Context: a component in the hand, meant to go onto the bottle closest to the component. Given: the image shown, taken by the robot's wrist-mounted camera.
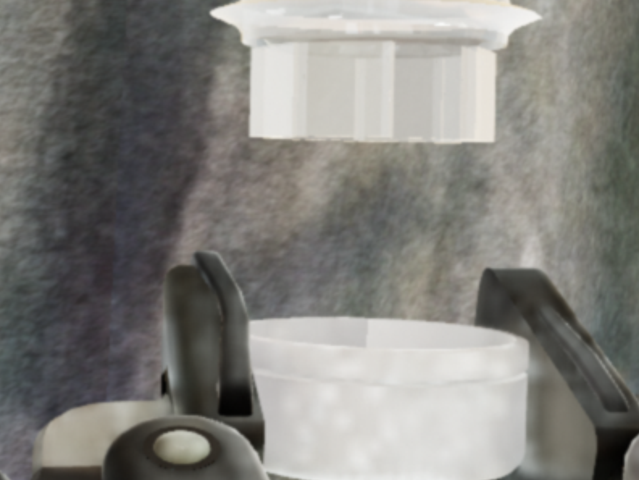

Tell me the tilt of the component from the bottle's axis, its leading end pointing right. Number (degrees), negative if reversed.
0
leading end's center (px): [376, 332]
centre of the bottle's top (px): [372, 139]
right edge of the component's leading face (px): [528, 338]
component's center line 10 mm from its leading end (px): [373, 437]
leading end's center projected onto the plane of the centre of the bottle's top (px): [379, 139]
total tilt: 1°
